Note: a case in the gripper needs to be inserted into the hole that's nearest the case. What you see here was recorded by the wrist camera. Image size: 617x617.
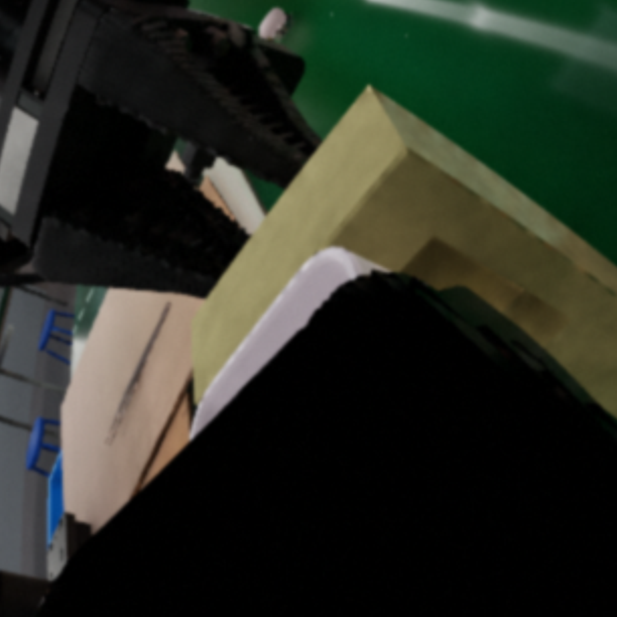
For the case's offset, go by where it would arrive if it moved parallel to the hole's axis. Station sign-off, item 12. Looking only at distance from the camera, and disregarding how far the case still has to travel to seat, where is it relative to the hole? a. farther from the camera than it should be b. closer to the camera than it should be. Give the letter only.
b
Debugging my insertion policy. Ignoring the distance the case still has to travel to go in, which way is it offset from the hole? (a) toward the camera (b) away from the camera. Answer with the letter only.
a
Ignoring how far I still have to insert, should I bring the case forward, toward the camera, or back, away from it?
I should bring it back.
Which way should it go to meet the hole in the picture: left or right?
Right
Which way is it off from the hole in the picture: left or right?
Left
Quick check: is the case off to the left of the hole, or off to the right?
It's off to the left.
